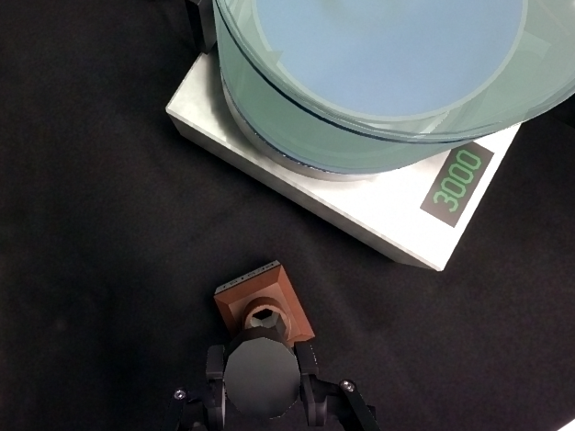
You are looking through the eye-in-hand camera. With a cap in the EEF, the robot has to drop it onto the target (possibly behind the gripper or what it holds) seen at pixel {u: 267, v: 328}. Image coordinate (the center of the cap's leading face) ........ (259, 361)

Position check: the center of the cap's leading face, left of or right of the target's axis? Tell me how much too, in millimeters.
Left, 7.4 mm
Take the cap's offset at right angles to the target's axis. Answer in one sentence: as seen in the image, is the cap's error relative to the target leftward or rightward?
Its error is leftward.
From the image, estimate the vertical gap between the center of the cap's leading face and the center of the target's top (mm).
5.8 mm
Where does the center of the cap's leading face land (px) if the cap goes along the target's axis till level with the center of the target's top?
(259, 357)
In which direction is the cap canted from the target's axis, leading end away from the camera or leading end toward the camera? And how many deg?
Away, 3°
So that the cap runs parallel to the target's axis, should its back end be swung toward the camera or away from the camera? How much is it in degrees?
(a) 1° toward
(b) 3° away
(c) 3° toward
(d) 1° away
b
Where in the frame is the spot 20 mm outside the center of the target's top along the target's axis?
(270, 340)
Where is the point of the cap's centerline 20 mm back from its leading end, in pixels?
(261, 376)
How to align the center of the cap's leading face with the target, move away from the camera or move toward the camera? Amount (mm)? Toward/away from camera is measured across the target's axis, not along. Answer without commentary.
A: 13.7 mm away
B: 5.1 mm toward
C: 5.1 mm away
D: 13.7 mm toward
D
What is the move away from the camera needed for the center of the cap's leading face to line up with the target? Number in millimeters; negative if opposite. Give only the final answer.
-13.7
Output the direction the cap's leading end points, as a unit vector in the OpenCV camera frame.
[0.04, 0.16, 0.99]
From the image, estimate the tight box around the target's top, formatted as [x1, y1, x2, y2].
[243, 304, 290, 352]
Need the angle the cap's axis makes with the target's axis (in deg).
3°
